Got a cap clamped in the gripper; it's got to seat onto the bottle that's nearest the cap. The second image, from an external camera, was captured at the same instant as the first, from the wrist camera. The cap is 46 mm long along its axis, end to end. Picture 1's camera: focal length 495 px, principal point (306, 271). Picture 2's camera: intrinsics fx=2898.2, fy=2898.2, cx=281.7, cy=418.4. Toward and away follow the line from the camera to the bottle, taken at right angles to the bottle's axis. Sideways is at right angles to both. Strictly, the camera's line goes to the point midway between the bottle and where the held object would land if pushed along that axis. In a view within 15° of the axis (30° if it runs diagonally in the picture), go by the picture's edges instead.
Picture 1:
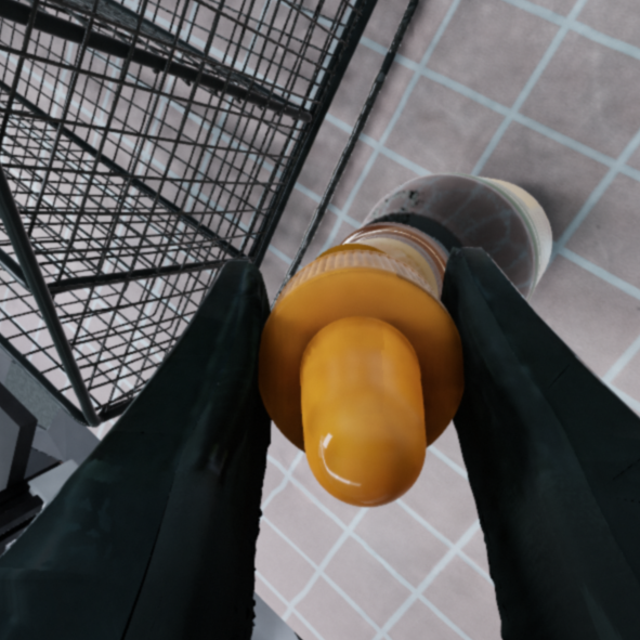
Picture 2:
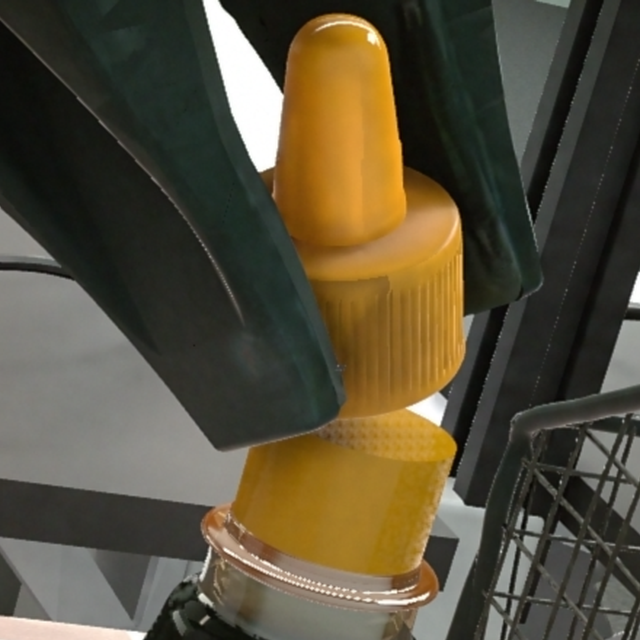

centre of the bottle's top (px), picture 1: (354, 307)
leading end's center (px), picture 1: (356, 337)
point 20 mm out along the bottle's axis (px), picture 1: (305, 332)
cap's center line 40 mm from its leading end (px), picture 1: (362, 439)
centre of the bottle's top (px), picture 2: (360, 420)
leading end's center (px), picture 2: (338, 348)
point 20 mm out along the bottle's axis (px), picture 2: (404, 273)
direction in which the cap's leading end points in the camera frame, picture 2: [0.01, 0.81, 0.58]
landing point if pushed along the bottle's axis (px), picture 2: (320, 411)
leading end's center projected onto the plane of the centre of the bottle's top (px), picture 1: (374, 326)
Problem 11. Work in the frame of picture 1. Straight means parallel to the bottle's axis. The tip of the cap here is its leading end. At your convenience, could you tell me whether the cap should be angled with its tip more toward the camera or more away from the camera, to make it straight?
Toward
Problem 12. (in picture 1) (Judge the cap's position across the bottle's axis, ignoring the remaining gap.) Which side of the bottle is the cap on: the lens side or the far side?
the lens side
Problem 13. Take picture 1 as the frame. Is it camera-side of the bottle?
Yes.
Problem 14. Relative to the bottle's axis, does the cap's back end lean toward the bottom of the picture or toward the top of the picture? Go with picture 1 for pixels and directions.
down
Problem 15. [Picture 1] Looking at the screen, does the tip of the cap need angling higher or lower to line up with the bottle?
Lower
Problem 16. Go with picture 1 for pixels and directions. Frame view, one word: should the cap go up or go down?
up
